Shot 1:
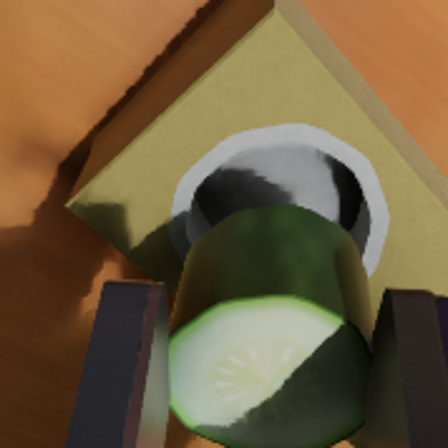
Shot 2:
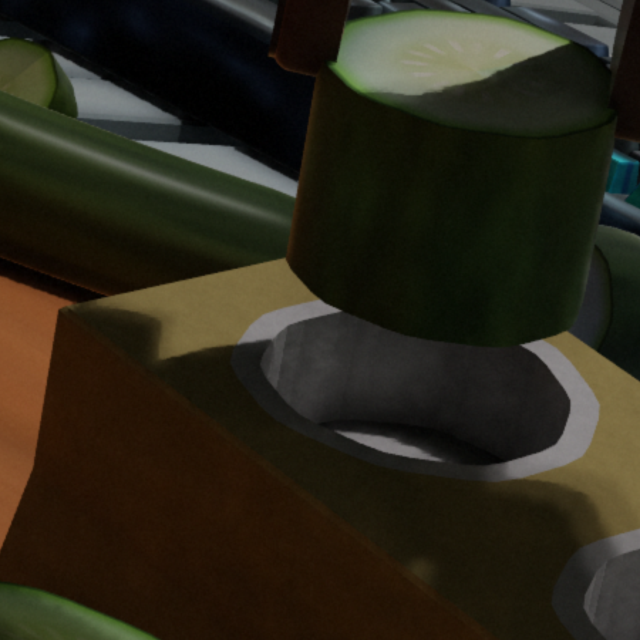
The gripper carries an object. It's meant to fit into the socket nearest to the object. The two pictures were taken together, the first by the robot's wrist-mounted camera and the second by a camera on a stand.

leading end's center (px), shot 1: (274, 287)
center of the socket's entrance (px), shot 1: (279, 228)
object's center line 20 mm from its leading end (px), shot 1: (268, 370)
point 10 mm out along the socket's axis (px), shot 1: (278, 260)
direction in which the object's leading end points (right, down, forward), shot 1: [0.08, -0.61, 0.79]
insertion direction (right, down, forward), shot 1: [0.06, -0.62, 0.78]
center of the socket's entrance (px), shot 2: (418, 383)
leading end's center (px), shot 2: (437, 275)
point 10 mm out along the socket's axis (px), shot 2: (436, 298)
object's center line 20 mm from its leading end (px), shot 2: (470, 96)
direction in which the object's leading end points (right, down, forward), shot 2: [-0.15, 0.88, 0.45]
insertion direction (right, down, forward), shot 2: [-0.16, 0.87, 0.47]
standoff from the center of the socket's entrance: 14.0 mm
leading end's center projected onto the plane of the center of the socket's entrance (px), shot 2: (413, 394)
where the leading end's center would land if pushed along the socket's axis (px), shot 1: (276, 240)
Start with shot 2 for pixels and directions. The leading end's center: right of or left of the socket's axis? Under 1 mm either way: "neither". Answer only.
neither
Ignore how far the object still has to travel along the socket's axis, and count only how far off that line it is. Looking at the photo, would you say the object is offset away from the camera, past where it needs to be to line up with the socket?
No
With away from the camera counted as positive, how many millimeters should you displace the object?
2.7 mm
